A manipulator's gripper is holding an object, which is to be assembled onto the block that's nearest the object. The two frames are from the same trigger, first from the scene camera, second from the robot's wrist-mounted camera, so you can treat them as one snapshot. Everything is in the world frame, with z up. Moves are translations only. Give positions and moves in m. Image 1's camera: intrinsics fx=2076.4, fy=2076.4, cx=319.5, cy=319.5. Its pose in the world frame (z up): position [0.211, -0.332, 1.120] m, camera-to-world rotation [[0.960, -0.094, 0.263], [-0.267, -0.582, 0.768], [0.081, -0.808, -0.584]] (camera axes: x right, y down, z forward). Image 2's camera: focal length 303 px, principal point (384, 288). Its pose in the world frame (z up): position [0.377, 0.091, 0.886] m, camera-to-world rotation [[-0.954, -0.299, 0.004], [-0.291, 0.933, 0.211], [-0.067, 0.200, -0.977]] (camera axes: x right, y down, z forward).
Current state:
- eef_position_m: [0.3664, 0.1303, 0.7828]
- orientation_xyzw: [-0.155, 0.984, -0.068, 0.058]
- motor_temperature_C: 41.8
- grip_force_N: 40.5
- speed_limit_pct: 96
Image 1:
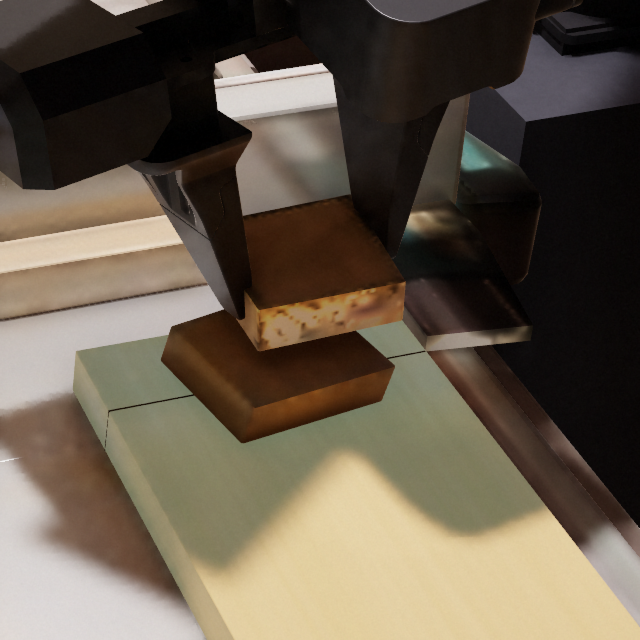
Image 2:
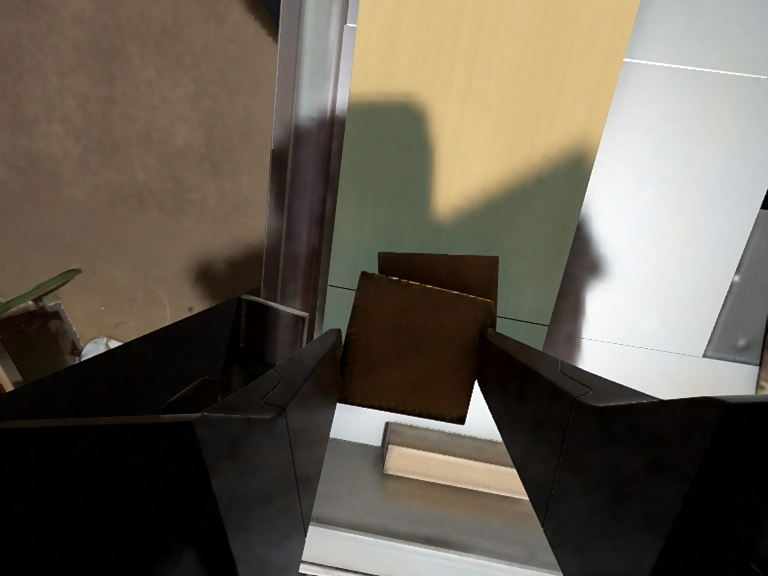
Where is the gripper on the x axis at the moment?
0.3664 m
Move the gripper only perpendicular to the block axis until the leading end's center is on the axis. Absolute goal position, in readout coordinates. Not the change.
[0.3574, 0.1171, 0.7828]
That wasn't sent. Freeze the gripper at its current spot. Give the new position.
[0.3664, 0.1303, 0.7828]
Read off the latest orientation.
[-0.155, 0.984, -0.068, 0.058]
